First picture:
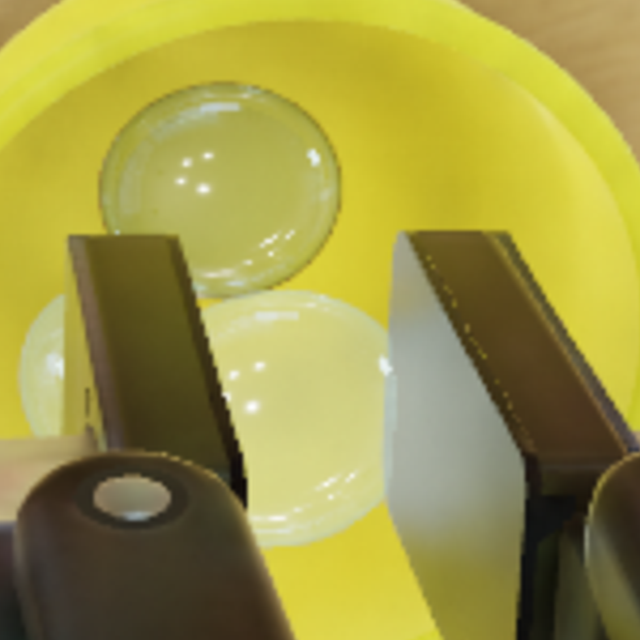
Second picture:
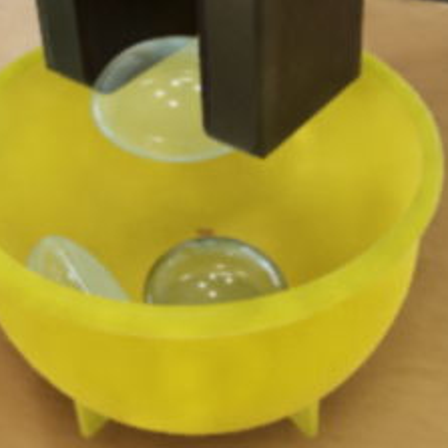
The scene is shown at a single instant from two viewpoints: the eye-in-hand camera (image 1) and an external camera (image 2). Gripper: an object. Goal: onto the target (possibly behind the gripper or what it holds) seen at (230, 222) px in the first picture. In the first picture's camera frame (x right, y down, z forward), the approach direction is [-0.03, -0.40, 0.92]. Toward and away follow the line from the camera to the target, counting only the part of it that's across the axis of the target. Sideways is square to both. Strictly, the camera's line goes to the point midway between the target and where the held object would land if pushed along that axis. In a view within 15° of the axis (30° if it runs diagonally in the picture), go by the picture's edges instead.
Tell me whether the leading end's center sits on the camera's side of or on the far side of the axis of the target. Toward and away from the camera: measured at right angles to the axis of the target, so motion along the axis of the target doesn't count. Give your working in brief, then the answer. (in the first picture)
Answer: The first picture: leading end at x=269, y=403, target at x=230, y=222
The second picture: leading end at x=181, y=118, target at x=213, y=263
Let g be the gap along the axis, d the offset away from the first picture's camera, and s the offset to the right in the first picture
s ≈ -1.8 mm
In the first picture it looks 13.4 mm out along the axis: 0.43 g + 0.9 d + 0.01 s = 13.4
In the second picture it looks 17.2 mm out along the axis: 0.72 g - 0.65 d - 0.23 s = 17.2
Solving: g = 25.7 mm, d = 2.6 mm
Answer: far side
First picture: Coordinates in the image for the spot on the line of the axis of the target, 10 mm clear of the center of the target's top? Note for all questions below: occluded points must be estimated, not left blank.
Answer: x=249, y=273
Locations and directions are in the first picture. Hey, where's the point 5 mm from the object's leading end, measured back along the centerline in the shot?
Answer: x=280, y=436
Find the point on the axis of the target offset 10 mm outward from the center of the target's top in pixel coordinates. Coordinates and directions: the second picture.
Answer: x=210, y=207
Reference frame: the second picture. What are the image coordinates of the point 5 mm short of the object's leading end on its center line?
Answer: x=179, y=83
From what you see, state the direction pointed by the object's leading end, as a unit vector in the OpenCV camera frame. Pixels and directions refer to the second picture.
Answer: [-0.06, 0.71, 0.70]
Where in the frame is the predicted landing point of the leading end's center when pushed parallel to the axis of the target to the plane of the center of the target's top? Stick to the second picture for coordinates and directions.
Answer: x=194, y=274
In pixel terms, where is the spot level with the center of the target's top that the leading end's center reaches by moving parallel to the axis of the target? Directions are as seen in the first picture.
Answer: x=219, y=258
